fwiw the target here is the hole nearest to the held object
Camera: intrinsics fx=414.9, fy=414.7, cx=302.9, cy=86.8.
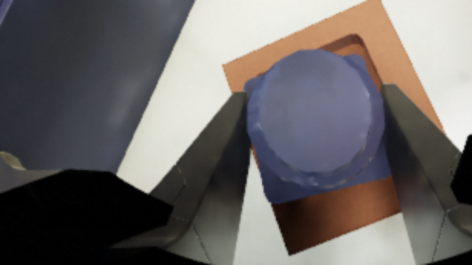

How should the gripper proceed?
Tilt the held object's back end 7° left and 3° down in the image, pivoting on its leading end. Turn it 8° counterclockwise, as seen from its back end. Shift the held object 2 mm right and 7 mm up in the image. Then push it straight in.

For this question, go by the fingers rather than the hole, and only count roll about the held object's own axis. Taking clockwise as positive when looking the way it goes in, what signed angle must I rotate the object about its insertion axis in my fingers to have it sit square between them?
11°

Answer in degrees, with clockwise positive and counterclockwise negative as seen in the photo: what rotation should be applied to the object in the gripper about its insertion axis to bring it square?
+11°
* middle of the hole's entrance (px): (325, 108)
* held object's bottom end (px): (316, 126)
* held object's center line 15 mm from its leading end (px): (315, 118)
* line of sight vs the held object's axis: 10°
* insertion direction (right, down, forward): [0.18, 0.20, 0.96]
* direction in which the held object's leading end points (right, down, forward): [0.06, 0.26, 0.96]

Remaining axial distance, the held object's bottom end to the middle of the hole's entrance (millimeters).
Hard to tell when looking along the axis: about 1 to 17 mm. A side view would settle it.
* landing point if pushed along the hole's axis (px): (319, 128)
